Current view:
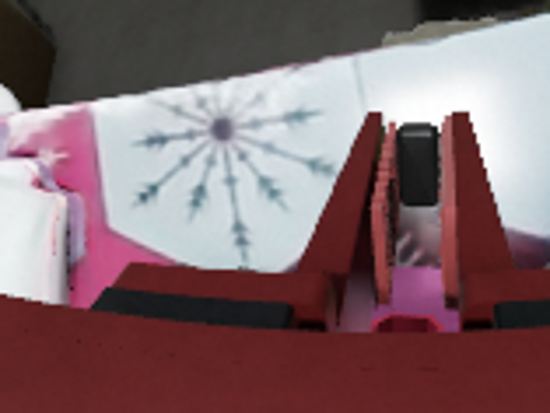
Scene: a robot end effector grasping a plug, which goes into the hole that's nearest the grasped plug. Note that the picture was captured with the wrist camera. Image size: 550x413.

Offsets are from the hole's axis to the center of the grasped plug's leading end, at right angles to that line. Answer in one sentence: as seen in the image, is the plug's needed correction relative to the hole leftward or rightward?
Its needed correction is leftward.
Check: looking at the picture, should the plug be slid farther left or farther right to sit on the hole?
Farther left
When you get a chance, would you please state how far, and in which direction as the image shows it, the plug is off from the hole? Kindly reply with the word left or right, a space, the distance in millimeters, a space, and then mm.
right 5 mm
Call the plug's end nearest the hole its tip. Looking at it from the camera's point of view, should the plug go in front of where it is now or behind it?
front
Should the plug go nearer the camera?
Yes
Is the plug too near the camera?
No
